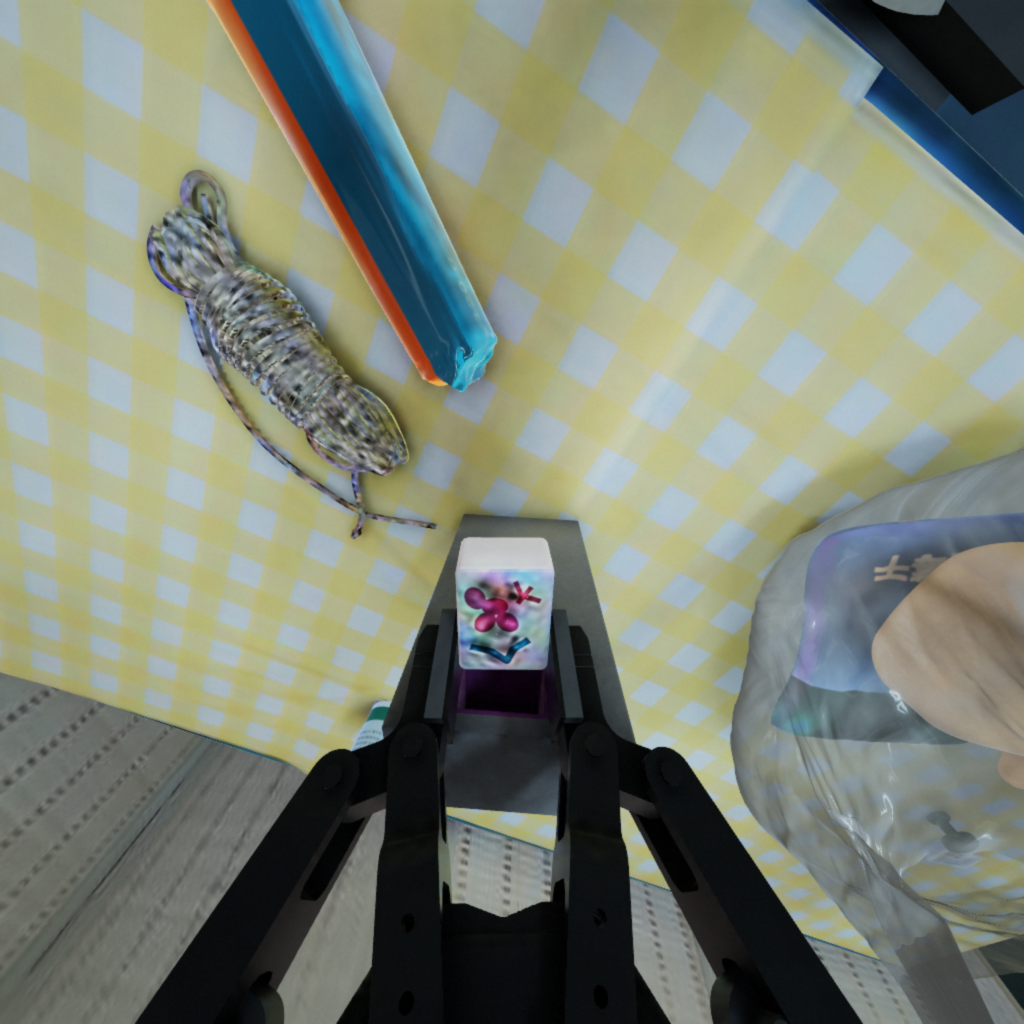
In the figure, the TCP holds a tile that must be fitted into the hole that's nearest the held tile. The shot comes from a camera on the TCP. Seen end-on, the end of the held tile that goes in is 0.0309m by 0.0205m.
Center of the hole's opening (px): (502, 685)
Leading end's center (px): (503, 649)
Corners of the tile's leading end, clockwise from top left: (464, 628), (540, 629), (546, 672), (459, 671)
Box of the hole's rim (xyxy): [455, 659, 544, 714]
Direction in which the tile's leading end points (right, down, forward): [-0.04, 0.90, 0.43]
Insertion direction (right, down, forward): [-0.04, 0.90, 0.44]
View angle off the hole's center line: 38.0°
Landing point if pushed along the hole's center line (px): (501, 677)
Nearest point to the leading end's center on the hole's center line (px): (503, 657)
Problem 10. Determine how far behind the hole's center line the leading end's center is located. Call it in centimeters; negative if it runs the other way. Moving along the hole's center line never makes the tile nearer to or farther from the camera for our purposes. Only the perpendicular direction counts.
0.36
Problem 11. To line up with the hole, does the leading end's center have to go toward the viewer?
Yes
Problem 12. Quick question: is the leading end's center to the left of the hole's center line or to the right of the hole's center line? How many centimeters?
Left, 0.03 cm
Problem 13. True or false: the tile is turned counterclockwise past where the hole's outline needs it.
True
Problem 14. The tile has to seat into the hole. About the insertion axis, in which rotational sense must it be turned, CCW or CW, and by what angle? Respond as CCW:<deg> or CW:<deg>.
CW:4.4
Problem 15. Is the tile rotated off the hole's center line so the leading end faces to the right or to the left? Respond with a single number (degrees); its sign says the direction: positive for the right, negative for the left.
0.2
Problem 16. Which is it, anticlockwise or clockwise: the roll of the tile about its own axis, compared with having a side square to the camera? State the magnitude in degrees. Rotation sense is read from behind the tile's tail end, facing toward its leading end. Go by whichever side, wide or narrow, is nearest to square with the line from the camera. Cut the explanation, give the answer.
Anticlockwise, 2.2°
